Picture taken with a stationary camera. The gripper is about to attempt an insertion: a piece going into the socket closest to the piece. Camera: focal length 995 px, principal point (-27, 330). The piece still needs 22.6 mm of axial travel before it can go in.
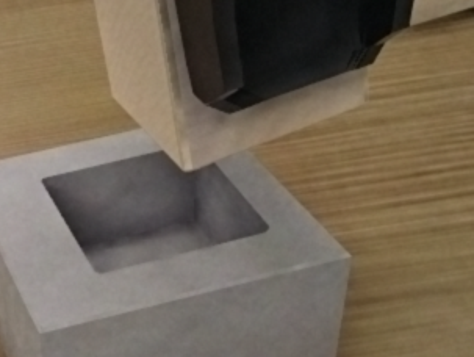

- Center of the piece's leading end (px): (233, 100)
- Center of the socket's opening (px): (150, 203)
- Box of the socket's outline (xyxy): [38, 142, 276, 274]
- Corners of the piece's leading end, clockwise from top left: (110, 96), (274, 36), (377, 103), (185, 175)
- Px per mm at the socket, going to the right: 5.7
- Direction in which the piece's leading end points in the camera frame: [0.26, 0.75, 0.60]
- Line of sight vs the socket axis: 57°
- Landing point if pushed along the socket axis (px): (226, 220)
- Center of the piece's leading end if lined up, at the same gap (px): (151, 86)
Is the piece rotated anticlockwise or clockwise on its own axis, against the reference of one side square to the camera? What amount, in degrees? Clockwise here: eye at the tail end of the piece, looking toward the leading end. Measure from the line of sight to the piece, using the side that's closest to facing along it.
Anticlockwise, 23°
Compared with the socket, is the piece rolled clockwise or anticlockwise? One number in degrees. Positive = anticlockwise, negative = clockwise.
1
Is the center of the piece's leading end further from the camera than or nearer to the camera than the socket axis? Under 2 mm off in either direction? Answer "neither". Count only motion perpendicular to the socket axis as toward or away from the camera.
Nearer
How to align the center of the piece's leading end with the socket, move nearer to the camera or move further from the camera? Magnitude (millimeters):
Further, 5 mm
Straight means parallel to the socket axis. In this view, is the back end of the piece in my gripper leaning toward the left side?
Yes
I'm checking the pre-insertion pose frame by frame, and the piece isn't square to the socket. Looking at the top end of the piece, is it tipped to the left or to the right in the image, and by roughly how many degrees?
To the left, about 9°
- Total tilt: 9°
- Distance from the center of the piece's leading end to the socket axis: 14 mm
